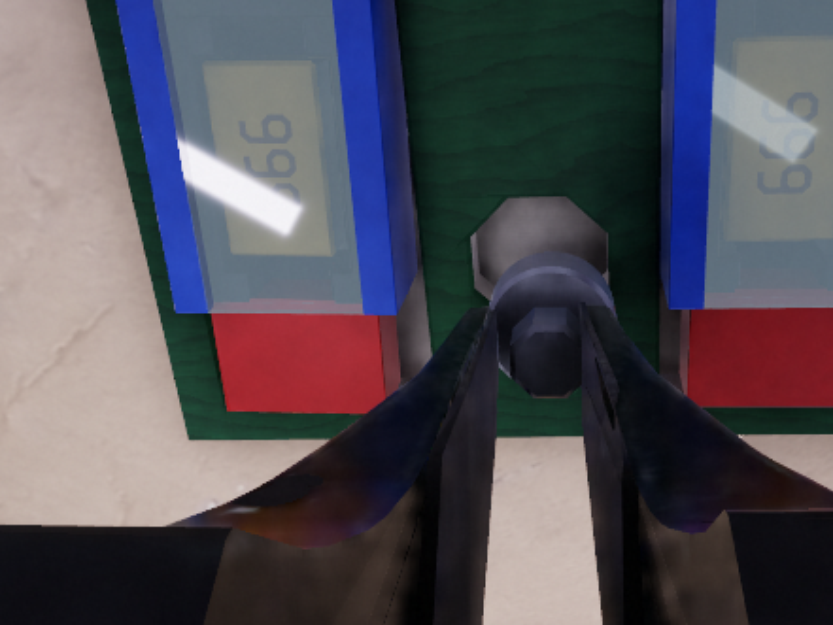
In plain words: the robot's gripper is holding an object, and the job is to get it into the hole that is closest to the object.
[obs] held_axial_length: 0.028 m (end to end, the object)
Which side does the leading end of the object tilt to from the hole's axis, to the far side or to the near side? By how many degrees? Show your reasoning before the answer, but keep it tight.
If it were straight, the object would be seen about 27° from end-on
It's seen about 20° from end-on
Its back end leans 27 - 20 = 7° to the near side, so its leading end points to the far side
Answer: Far side, 7°
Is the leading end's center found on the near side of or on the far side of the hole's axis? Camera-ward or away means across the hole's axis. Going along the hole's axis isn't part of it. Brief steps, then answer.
Leading end at (552, 309), hole at (539, 263)
Gap along the axis ≈ 5.0 mm
Pushed straight in, it lands at (552, 299)
Its miss has a component of 34.5 px to the far side
Scale that way ≈ 4.25 px/mm
Offset = 34.5 / 4.25 = 8.1 mm
Answer: Far side
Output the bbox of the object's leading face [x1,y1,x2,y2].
[490, 250, 614, 367]
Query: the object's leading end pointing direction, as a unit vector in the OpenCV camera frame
[0.03, -0.22, 0.97]
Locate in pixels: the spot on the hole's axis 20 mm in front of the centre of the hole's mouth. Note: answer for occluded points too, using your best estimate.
(534, 305)
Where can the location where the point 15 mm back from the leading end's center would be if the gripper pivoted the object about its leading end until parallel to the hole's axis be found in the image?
(549, 345)
